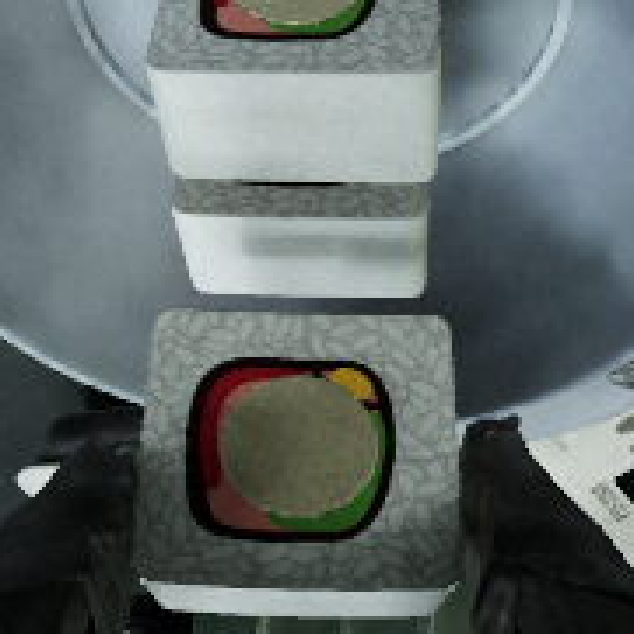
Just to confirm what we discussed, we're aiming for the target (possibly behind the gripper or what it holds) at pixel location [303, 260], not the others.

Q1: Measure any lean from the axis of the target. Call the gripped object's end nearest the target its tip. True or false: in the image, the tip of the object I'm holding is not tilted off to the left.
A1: False

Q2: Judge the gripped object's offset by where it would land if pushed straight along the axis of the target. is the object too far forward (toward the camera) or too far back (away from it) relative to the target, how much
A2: too far forward, 15.8 mm

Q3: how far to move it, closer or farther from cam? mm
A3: farther, 15.8 mm

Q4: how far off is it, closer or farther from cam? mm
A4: closer, 15.8 mm

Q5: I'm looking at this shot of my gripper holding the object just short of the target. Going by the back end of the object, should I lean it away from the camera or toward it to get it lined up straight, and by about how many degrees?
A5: Toward the camera, 5.2°
